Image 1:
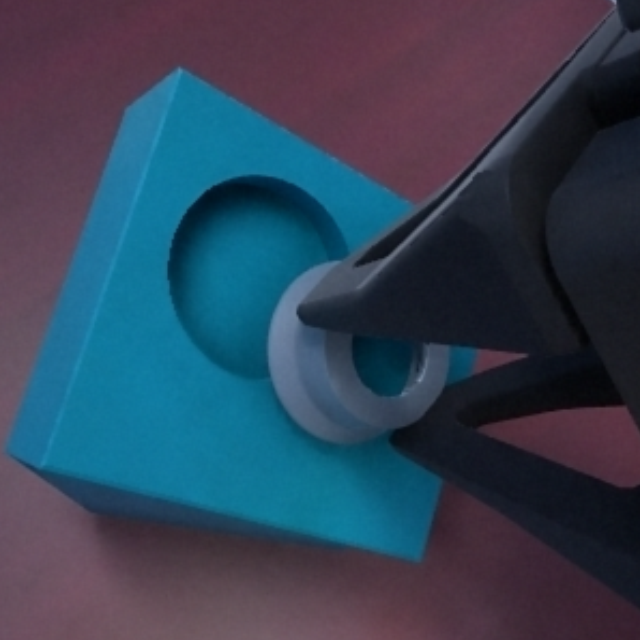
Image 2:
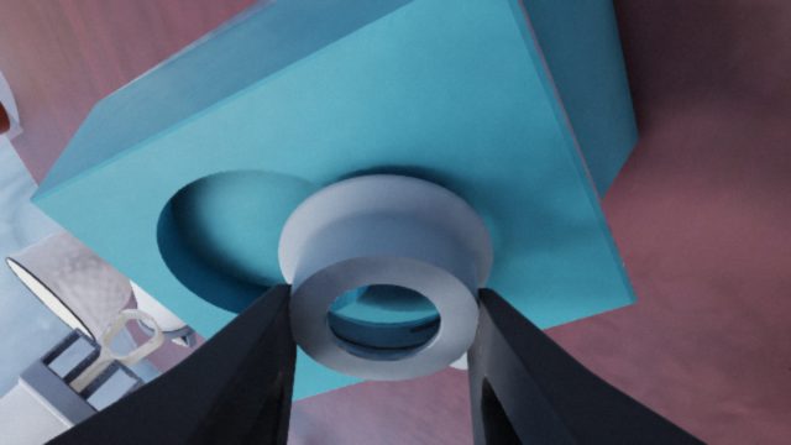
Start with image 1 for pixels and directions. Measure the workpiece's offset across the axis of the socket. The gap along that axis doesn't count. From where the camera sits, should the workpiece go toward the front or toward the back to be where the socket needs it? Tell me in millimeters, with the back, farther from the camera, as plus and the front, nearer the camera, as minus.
-15.1 mm
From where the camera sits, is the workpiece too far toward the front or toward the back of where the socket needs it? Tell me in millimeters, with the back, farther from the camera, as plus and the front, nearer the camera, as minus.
+15.1 mm
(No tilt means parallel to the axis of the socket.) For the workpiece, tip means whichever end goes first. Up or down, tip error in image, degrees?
Down 2°
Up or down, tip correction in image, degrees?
Up 2°
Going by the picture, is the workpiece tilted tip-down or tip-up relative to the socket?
tip-down
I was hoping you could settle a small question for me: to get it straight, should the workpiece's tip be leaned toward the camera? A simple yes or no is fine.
No
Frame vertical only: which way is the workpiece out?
Toward the bottom
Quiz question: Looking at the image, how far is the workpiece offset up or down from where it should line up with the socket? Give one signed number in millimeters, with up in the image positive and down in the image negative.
-16.2 mm
